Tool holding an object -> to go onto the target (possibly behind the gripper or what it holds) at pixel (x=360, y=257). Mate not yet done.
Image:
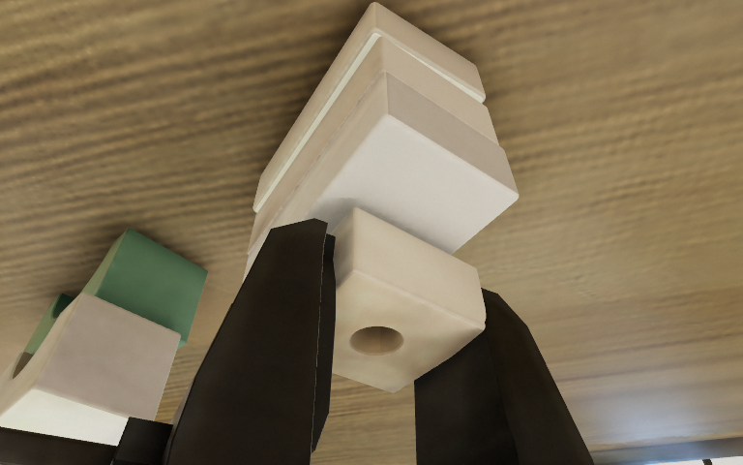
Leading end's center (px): (375, 278)
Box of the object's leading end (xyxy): [277, 204, 478, 333]
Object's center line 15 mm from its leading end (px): (376, 341)
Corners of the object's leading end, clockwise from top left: (354, 204), (478, 267), (391, 333), (277, 288)
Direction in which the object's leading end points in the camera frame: [-0.01, -0.71, 0.70]
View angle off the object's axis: 51°
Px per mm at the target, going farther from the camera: 3.2
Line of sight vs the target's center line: 49°
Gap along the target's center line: 2 mm
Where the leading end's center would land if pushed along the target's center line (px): (375, 269)

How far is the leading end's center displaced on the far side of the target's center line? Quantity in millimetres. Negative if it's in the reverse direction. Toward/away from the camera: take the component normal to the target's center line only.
+4

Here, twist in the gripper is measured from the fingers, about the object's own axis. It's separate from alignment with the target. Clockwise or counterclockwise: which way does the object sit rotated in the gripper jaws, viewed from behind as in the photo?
Clockwise

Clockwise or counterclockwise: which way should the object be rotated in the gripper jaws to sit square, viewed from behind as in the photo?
Counterclockwise

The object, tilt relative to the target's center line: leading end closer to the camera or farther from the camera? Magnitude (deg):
0°

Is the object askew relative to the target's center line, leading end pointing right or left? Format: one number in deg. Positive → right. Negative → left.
0

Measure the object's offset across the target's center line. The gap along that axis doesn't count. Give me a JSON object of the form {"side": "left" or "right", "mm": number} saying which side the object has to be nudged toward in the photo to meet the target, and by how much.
{"side": "left", "mm": 3}

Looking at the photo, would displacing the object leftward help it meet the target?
Yes
